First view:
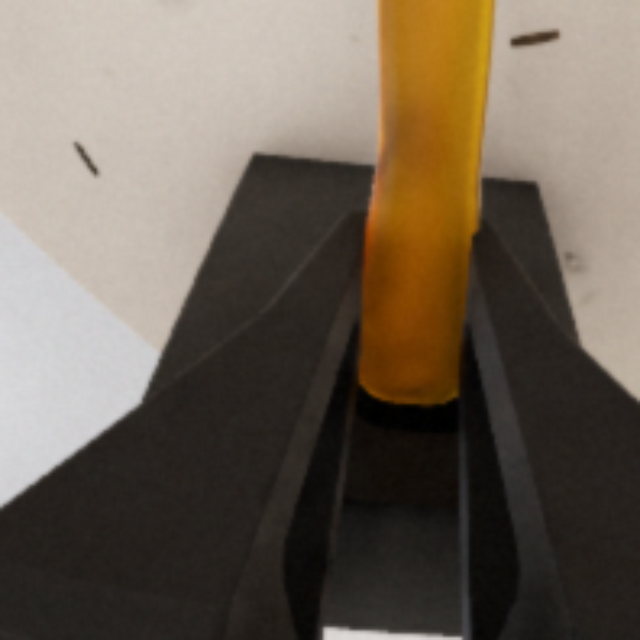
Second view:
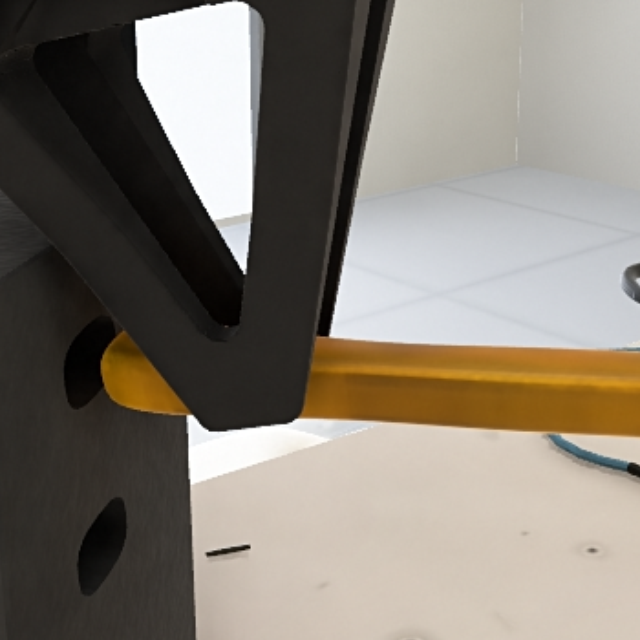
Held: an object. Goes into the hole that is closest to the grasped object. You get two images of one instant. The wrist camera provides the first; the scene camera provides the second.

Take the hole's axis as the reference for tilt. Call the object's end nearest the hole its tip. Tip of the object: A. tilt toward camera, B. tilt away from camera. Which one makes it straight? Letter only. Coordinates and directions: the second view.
B
